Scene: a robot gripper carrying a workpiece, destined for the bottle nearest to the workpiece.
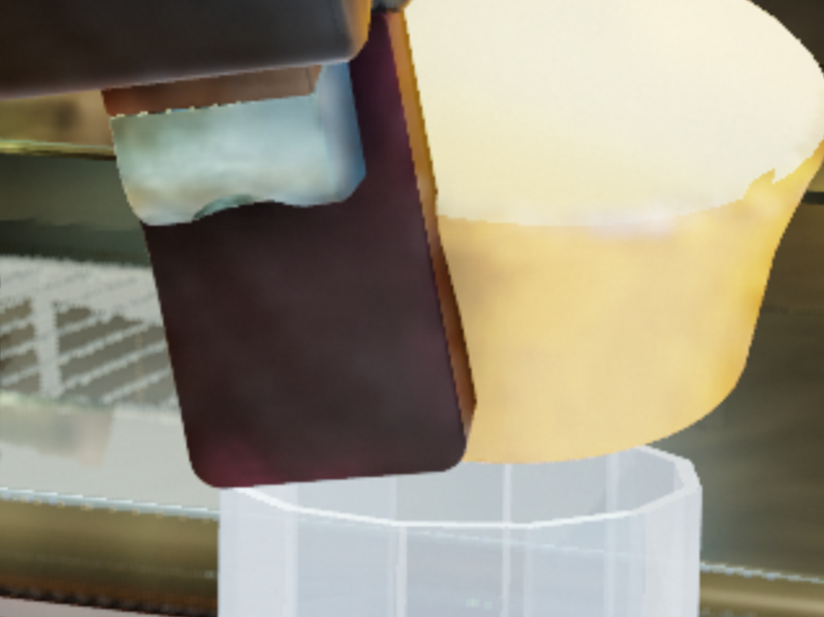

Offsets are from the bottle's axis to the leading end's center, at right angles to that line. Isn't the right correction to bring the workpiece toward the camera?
No
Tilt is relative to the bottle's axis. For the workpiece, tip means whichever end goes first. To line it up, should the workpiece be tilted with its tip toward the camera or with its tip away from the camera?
Tilt it 18.5° with its tip toward the camera.
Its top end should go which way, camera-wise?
Away from the camera.
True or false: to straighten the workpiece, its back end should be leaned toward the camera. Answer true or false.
false
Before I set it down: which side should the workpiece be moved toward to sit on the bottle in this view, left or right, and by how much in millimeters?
Left, 1.2 millimeters
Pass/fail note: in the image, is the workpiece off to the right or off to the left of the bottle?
Off to the right
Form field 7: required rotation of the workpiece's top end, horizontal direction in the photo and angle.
Left, 4.1°
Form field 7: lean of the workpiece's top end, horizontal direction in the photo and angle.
Right, 4.1°
